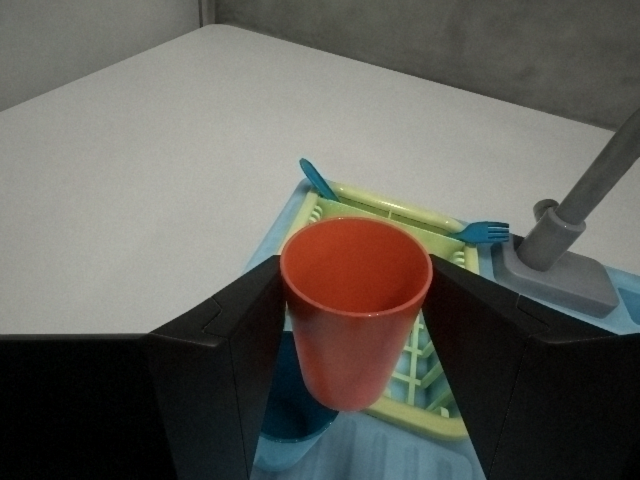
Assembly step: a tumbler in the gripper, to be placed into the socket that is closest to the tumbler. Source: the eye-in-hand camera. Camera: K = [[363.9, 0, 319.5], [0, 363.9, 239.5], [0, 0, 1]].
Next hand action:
Tilt the tumbler's upper end 11 degrees to the right and 3 degrees nearer to the camera, pivoting on its lower end. Move the tumbler 17.5 mm to the left and 8.7 mm nearer to the camera. Then guide it straight in.
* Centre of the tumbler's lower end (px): (345, 370)
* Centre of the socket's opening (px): (289, 380)
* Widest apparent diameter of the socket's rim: 108 px
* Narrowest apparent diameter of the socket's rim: 103 px
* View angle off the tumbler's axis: 33 degrees
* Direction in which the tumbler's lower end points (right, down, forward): [-0.01, 0.79, 0.61]
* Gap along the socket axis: 5.4 mm
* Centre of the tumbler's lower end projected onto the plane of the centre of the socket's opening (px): (341, 377)
